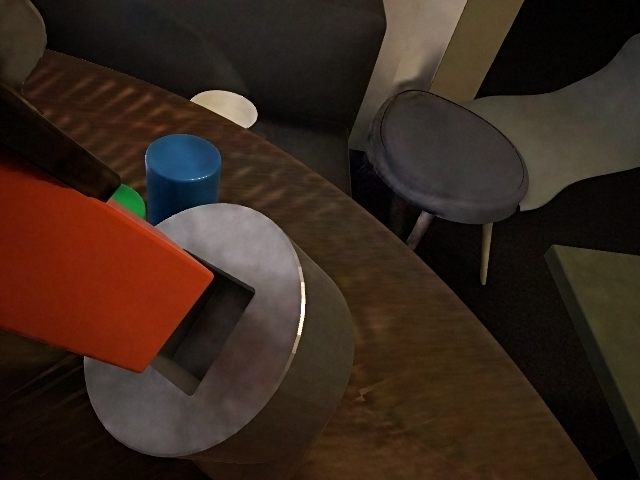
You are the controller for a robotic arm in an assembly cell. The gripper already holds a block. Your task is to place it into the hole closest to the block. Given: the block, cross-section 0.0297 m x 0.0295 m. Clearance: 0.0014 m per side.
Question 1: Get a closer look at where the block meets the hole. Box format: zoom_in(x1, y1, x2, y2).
zoom_in(0, 110, 360, 470)
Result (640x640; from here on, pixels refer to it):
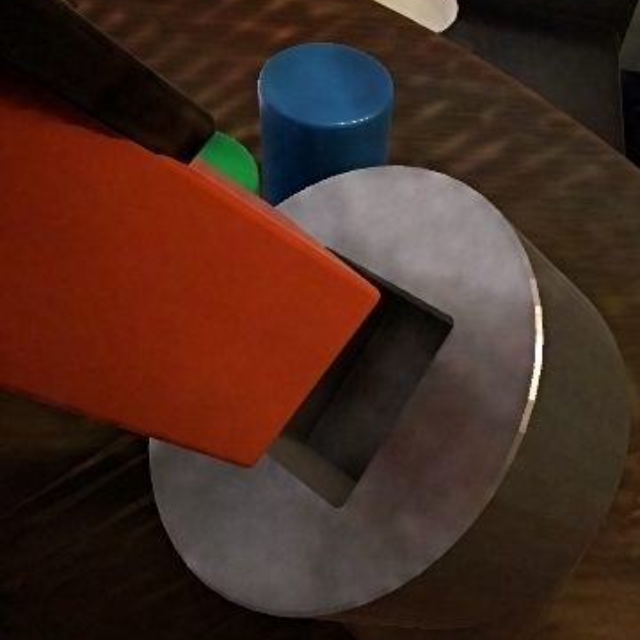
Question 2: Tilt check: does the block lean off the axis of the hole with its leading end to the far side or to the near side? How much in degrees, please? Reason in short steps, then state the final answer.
If it were straight, the block would be seen about 45° from end-on
It's seen about 49° from end-on
Its tail end leans 49 - 45 = 4° to the far side, so its leading end points to the near side
Answer: 4° to the near side
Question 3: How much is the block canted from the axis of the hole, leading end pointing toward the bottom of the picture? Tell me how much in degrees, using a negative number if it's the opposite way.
+1
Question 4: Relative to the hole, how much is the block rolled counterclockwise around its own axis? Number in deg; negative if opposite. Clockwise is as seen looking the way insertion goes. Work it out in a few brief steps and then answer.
Across its leading end, its midline runs from (204, 415) to (331, 251)
Matched to the hole, that would run from (210, 421) to (325, 247)
So it's rolled about 6° clockwise
Answer: -6
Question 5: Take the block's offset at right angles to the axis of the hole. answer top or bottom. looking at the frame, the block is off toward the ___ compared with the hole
top
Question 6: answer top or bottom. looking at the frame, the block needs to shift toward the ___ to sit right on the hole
bottom
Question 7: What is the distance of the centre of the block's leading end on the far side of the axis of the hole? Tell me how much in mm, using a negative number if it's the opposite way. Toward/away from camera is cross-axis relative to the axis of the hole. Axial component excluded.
+2.1
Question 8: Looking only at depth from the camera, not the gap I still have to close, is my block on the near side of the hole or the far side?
It's on the far side.
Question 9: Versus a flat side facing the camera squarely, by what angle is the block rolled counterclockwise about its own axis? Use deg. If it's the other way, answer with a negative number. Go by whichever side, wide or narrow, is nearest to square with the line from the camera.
-11
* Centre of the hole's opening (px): (330, 367)
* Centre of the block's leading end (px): (269, 332)
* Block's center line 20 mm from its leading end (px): (161, 277)
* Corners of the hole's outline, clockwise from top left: (321, 243), (457, 320), (339, 512), (211, 410)
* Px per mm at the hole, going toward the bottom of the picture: 6.6
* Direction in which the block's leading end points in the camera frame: [0.43, 0.44, 0.78]
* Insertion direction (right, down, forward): [0.37, 0.41, 0.83]
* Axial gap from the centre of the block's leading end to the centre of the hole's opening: 13.2 mm
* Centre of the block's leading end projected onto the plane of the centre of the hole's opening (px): (323, 359)
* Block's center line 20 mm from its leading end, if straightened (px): (167, 283)
